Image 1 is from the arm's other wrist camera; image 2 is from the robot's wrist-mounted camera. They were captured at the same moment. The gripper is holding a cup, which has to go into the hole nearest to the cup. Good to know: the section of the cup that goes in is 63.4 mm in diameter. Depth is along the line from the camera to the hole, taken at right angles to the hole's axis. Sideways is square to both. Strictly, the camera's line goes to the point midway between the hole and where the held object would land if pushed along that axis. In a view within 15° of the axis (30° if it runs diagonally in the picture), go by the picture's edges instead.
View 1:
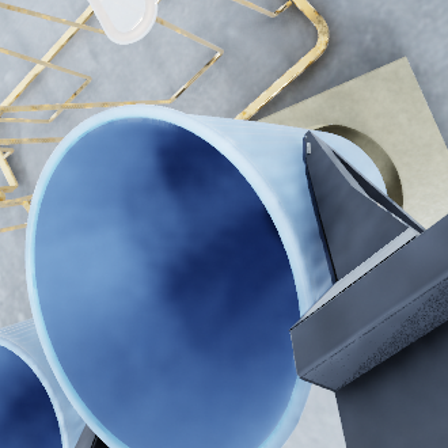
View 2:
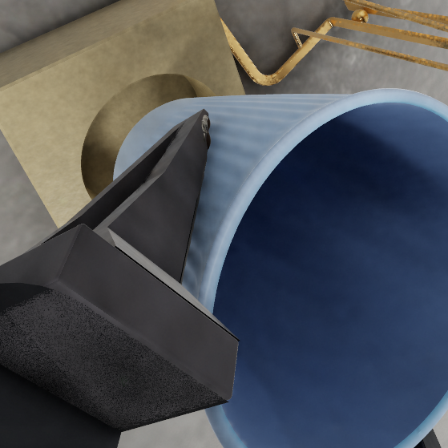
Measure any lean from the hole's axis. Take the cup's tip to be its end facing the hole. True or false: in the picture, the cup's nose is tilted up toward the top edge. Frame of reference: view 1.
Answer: True
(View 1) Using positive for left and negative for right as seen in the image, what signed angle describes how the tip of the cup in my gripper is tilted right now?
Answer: -9°
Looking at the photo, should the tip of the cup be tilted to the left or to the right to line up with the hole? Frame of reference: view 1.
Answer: To the left.
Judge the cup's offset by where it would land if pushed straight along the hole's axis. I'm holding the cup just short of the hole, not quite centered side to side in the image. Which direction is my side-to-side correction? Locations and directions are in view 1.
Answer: Leftward.
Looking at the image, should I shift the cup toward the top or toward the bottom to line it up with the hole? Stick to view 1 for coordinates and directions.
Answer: Shift it toward the bottom of the image.
